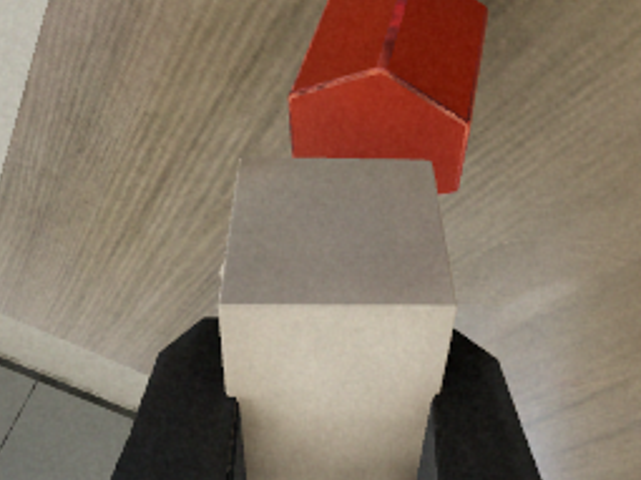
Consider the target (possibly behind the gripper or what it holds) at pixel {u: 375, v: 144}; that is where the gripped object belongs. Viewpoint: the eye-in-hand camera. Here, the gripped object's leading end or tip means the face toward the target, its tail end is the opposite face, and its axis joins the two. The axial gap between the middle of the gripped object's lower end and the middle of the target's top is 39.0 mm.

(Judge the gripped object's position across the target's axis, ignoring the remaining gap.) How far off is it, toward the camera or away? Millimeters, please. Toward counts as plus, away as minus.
+2.3 mm
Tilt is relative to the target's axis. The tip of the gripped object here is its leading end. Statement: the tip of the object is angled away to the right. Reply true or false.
false
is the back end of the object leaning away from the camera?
no
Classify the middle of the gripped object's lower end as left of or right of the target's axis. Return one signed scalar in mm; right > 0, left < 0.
-0.5
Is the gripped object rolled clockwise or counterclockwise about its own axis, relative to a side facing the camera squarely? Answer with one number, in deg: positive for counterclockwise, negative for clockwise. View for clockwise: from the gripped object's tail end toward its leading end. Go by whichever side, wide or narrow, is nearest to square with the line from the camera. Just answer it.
-2
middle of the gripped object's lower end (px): [330, 293]
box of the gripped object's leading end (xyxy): [239, 154, 432, 397]
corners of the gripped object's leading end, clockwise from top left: [239, 154], [432, 157], [397, 396], [252, 397]
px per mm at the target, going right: 4.6
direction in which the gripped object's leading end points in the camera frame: [-0.05, -0.59, 0.80]
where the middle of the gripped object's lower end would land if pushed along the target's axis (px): [374, 137]
